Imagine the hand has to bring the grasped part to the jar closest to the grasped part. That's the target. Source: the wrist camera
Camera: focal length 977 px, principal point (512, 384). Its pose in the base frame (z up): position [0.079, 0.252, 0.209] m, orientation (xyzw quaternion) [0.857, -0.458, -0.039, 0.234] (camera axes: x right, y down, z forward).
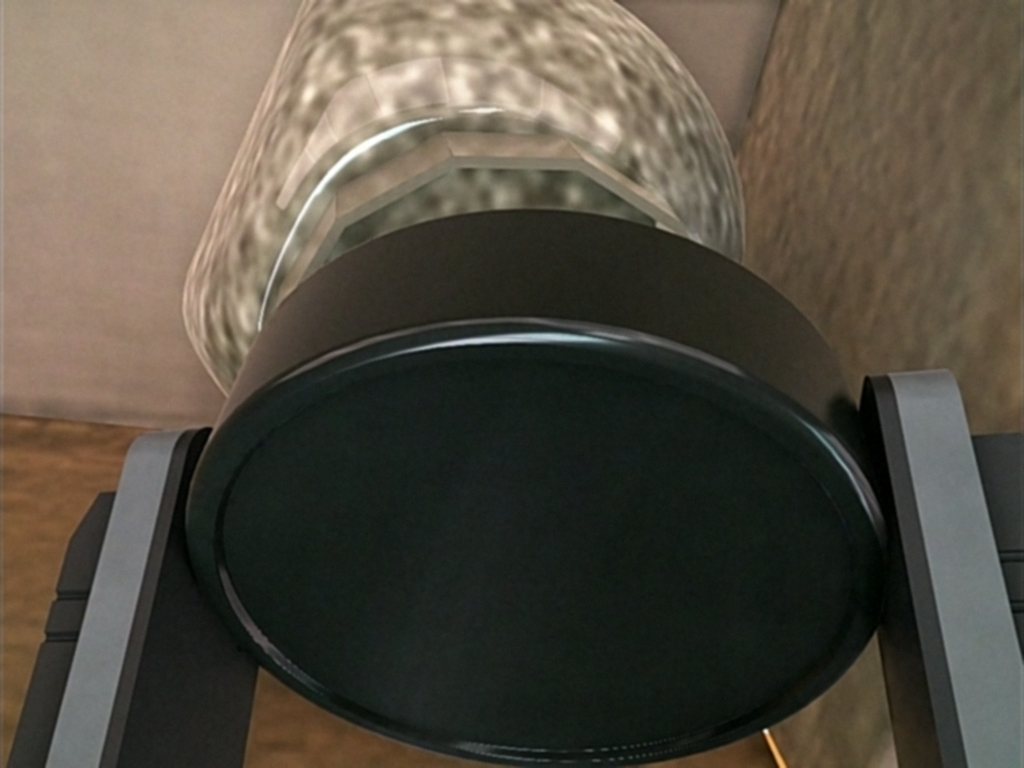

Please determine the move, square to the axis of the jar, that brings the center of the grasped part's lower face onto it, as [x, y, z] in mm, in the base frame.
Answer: [-0.4, 0.4, 0.0]
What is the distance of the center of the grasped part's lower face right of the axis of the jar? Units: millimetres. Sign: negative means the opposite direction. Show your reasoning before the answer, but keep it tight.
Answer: Leading end at (540, 472), jar at (504, 380)
Gap along the axis ≈ 23.2 mm
Pushed straight on, it lands at (508, 379)
Its miss has a component of 4.6 px right
Scale that way ≈ 7.81 px/mm
Offset = 4.6 / 7.81 = 0.6 mm
Final answer: 0.6
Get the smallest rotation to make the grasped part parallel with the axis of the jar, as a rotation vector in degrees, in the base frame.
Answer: [2, 20, 0]
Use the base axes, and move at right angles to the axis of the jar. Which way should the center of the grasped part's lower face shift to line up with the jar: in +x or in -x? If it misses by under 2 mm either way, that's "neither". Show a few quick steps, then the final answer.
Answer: Move right ≈ -0.6 mm, along [0.79, -0.62, 0.00]
Move away from the camera ≈ 0.0 mm, along [-0.62, -0.79, 0.00]
x: -0.6 × 0.79 + 0.0 × -0.62 = -0.5 mm
Final answer: neither
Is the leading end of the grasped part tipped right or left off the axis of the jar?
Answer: right
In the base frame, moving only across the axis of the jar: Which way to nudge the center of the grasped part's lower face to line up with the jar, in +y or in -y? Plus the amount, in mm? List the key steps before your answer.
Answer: Move right ≈ -0.6 mm, along [0.79, -0.62, 0.00]
Move away from the camera ≈ 0.0 mm, along [-0.62, -0.79, 0.00]
y: -0.6 × -0.62 + 0.0 × -0.79 = 0.4 mm
Final answer: 0.4 mm +y
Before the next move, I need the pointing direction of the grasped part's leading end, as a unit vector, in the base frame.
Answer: [0.34, -0.03, -0.94]
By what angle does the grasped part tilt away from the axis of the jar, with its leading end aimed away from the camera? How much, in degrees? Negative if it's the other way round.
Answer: -11
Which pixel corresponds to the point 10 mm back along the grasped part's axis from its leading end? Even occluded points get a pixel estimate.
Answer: (534, 546)
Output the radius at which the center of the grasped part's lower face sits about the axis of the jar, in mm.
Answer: 0.6
